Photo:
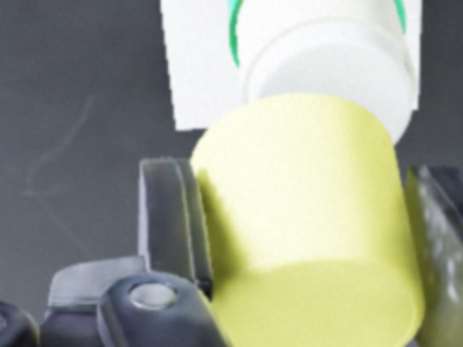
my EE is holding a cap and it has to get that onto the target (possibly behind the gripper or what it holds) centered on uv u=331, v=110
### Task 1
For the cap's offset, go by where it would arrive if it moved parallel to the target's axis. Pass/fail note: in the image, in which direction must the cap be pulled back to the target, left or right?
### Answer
Right
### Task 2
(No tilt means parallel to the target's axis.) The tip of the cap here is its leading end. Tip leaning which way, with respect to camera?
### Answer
Toward the camera.
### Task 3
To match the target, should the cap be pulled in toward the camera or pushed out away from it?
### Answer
Pulled in
